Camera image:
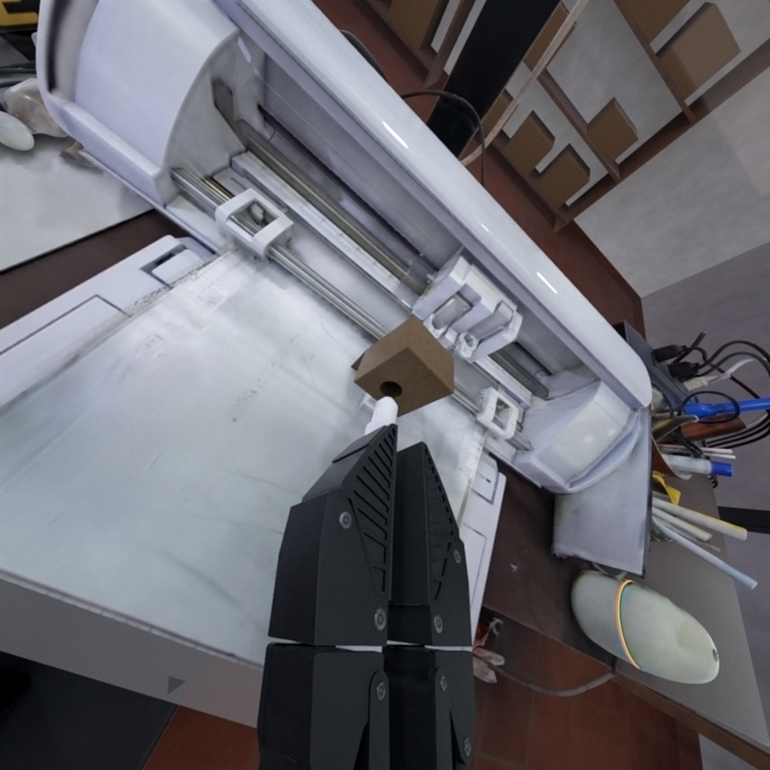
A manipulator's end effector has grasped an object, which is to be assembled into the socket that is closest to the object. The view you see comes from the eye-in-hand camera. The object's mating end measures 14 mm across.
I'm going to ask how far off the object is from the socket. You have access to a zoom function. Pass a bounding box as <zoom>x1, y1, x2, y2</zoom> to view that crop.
<zoom>340, 330, 440, 430</zoom>
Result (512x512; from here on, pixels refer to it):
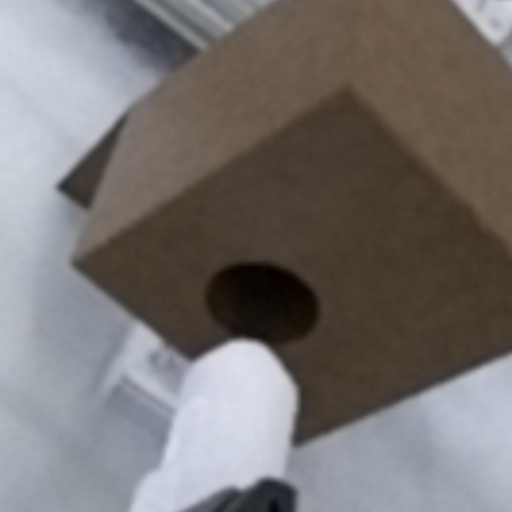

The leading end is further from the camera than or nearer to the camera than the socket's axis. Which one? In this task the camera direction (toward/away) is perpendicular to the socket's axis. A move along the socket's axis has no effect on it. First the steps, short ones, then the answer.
Leading end at [248, 354], socket at [262, 304]
Gap along the axis ≈ 14.7 mm
Pushed straight in, it lands at [268, 273]
Its miss has a component of 31.8 px nearer to the camera
Scale that way ≈ 5.09 px/mm
Offset = 31.8 / 5.09 = 6.2 mm
Answer: Nearer

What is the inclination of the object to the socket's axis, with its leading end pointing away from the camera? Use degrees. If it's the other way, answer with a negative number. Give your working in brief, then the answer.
Leading end at [248, 354]
10 mm back along its center line: [233, 422]
If it were straight, that would be at [233, 416]
The difference has a component of 6.9 px further from the camera
At about 5.09 px/mm, that's 6.9 / 5.09 = 1.4 mm
Its back end leans asin(1.4 / 10) = 8° that way, so its leading end points nearer to the camera
Answer: -8

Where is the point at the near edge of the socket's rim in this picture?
[271, 264]

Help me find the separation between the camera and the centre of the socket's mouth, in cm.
17.2 cm

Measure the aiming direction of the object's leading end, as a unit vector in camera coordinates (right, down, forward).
[0.19, -0.79, 0.59]

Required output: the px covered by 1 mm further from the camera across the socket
5.0

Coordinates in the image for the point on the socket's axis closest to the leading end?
[242, 385]

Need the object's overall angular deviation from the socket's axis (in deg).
8
